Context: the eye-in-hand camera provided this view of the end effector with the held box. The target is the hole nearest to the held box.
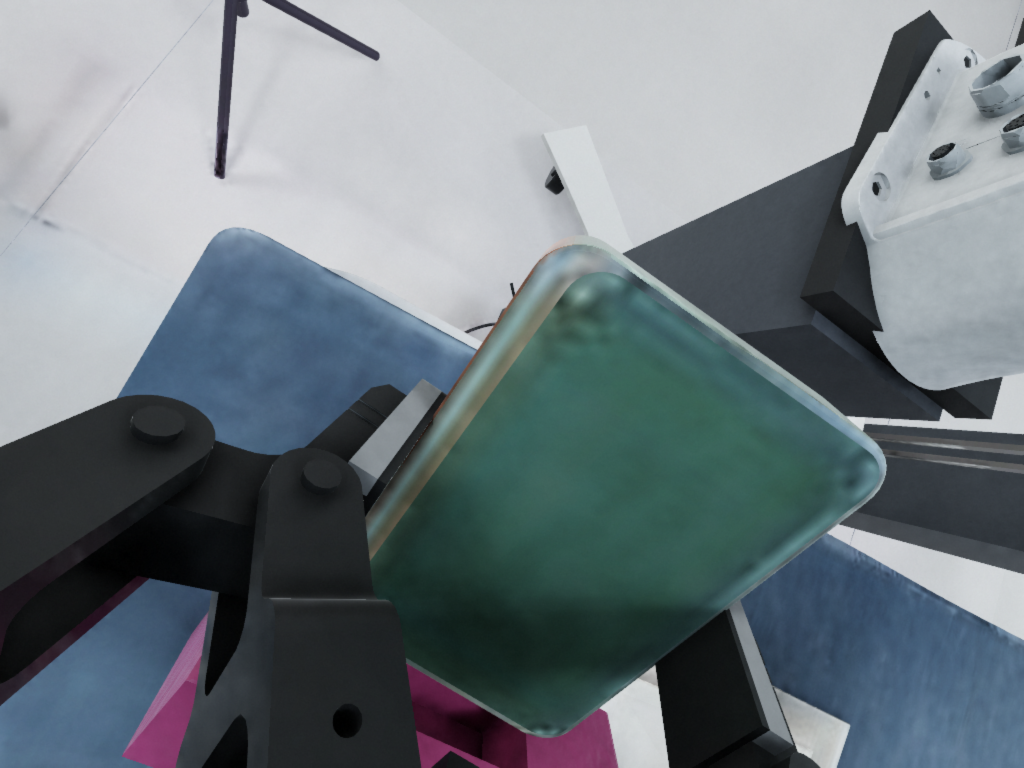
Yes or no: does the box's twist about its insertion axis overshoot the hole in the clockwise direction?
Yes
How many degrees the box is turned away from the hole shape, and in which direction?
9° clockwise
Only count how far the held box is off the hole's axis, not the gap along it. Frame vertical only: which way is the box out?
Toward the top
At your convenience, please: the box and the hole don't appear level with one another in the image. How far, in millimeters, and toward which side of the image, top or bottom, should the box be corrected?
Toward the bottom, 7 mm
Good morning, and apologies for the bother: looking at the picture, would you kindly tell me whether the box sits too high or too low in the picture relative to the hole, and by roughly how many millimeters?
Too high, by 7 mm
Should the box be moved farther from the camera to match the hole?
Yes
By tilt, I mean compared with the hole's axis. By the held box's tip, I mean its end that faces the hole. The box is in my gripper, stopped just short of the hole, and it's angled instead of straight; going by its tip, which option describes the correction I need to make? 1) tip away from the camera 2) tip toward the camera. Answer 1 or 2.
2
